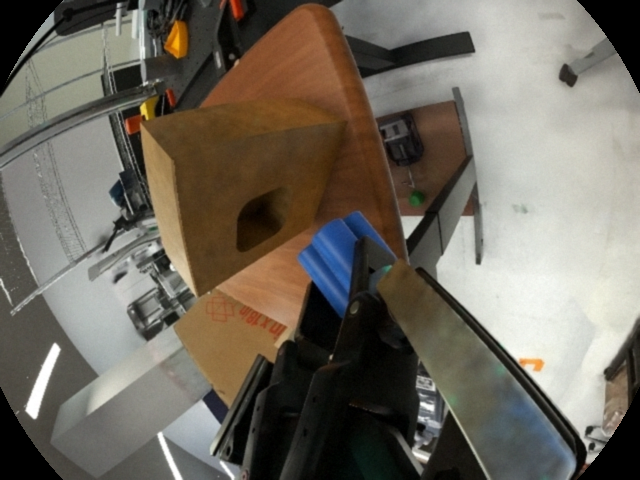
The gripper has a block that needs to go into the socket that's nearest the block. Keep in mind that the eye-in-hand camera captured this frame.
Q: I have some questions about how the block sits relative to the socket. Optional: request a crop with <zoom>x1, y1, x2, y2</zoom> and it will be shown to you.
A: <zoom>220, 80, 420, 280</zoom>
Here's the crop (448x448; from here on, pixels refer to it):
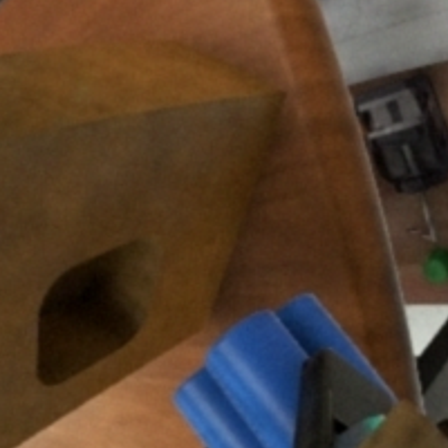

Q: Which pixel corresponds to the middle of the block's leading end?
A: x=242, y=346

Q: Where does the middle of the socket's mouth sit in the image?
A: x=100, y=312

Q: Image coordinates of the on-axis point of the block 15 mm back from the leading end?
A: x=280, y=396

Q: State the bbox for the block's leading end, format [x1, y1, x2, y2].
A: [160, 285, 323, 409]

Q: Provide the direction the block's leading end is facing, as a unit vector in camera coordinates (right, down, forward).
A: [-0.59, -0.78, 0.22]

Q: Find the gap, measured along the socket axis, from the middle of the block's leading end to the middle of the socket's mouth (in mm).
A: 33.6 mm

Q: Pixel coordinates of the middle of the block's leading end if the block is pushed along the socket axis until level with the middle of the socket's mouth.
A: x=146, y=269

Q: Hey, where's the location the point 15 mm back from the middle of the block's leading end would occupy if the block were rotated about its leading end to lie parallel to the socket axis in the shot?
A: x=290, y=385

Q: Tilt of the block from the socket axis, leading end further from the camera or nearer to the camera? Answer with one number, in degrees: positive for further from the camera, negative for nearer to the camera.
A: -5

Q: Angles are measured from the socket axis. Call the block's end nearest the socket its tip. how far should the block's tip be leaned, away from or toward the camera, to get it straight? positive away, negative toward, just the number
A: +5°

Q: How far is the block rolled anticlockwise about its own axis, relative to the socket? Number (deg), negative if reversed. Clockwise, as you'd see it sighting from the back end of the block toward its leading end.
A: -5

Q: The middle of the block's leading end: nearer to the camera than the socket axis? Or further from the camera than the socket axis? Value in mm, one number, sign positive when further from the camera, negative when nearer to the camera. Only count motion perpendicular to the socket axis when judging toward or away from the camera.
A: 4.0

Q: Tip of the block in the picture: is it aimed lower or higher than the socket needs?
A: higher
